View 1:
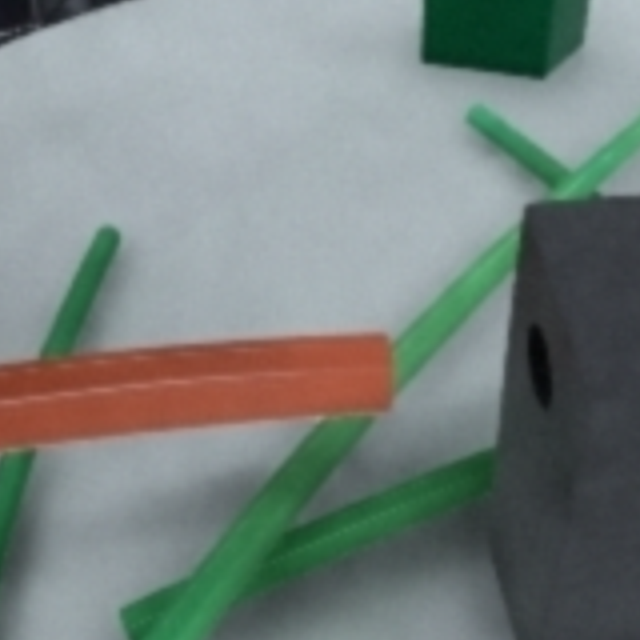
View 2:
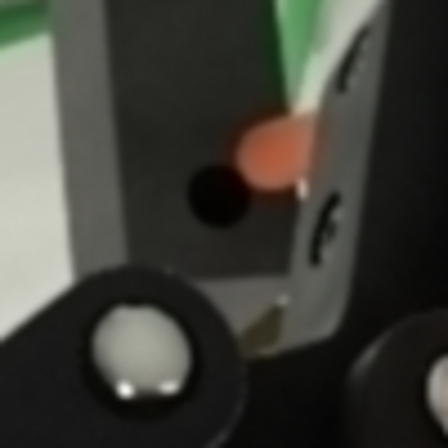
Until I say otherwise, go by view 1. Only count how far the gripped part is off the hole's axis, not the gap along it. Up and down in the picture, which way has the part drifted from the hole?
Up
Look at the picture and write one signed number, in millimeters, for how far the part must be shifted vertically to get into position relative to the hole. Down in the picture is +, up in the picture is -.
+2 mm
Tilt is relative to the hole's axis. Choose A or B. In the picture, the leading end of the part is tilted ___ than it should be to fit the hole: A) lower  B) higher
A
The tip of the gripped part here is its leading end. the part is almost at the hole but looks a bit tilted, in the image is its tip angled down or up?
its tip is angled down.
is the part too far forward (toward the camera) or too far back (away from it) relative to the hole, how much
too far back, 3 mm
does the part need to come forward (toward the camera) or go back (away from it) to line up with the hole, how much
forward, 3 mm
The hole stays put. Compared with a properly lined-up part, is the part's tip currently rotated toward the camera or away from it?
The tip is rotated 10° away from the camera.
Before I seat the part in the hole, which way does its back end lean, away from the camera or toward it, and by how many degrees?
Toward the camera, by 10 degrees.
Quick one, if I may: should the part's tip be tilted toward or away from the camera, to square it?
Toward
